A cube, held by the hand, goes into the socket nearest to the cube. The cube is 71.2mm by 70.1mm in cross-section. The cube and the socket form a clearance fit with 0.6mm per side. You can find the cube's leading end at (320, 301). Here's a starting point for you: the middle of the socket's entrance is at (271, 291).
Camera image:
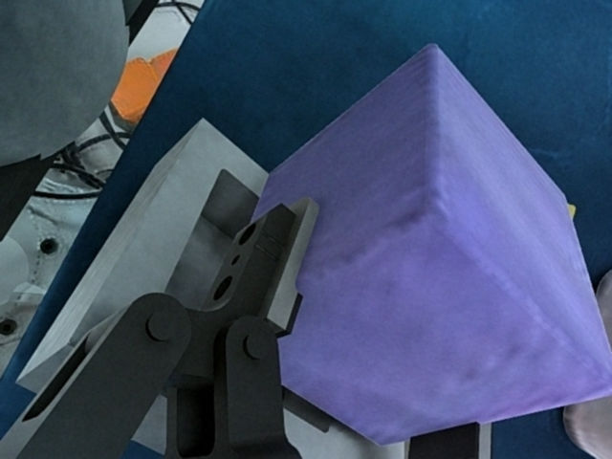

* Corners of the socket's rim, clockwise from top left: (222, 166), (349, 271), (328, 435), (146, 325)
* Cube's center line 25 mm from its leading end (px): (376, 272)
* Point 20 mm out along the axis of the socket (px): (311, 269)
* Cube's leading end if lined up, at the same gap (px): (300, 276)
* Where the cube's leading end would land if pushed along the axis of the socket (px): (291, 315)

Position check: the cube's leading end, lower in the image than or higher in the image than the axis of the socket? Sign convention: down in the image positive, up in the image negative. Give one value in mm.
11

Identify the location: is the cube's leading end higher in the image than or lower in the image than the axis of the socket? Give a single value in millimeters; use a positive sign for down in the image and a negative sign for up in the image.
11

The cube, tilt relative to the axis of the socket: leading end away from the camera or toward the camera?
Away

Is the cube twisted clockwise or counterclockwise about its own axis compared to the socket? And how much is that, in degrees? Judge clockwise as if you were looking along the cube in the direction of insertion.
Clockwise, 1°

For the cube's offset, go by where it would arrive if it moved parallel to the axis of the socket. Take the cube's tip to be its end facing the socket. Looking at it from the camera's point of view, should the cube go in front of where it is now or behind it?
front

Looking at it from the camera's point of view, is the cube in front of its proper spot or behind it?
behind
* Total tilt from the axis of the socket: 2°
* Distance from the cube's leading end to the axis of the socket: 11 mm
